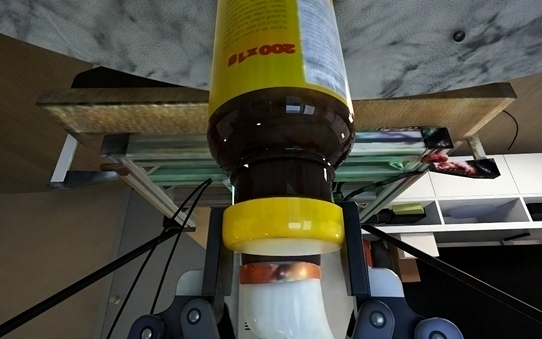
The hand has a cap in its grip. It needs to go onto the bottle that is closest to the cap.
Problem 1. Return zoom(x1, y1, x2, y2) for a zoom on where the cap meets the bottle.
zoom(170, 110, 390, 330)
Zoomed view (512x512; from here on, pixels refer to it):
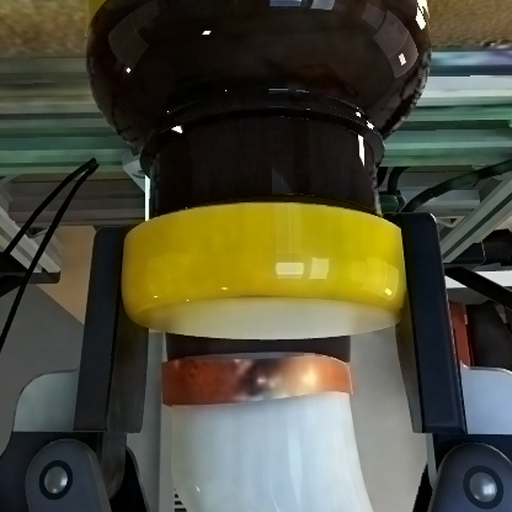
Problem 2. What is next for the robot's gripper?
Shift the cap 4 mm away from the viewer. Then slide it straight on.
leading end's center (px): (264, 246)
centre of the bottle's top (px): (264, 235)
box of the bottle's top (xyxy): [149, 195, 383, 263]
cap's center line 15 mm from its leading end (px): (265, 323)
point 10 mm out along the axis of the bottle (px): (266, 283)
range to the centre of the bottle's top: 13.5 cm
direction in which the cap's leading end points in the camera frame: [0.01, -0.91, 0.42]
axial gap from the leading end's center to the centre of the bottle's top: 3 mm
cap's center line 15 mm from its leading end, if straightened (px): (267, 322)
